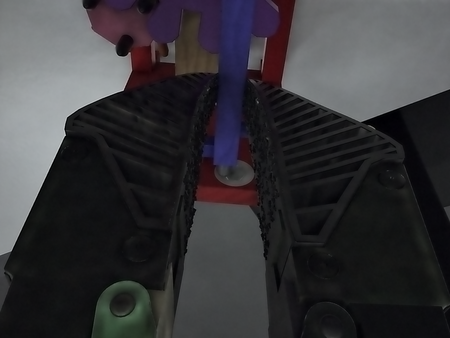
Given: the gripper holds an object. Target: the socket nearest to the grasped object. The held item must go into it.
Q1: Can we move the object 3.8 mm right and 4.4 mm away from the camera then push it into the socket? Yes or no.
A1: No. Tilt the object's back end 5.4° away from the camera, pivoting on its leading end. Then make that move, and slide it straight in.

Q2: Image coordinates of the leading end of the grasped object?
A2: (223, 173)

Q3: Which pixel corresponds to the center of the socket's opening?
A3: (234, 172)

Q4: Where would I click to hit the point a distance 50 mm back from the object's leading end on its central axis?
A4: (234, 51)

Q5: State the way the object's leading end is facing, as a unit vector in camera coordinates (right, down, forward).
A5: [-0.06, 0.68, 0.73]

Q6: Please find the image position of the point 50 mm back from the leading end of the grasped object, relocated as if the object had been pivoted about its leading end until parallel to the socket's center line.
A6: (234, 43)
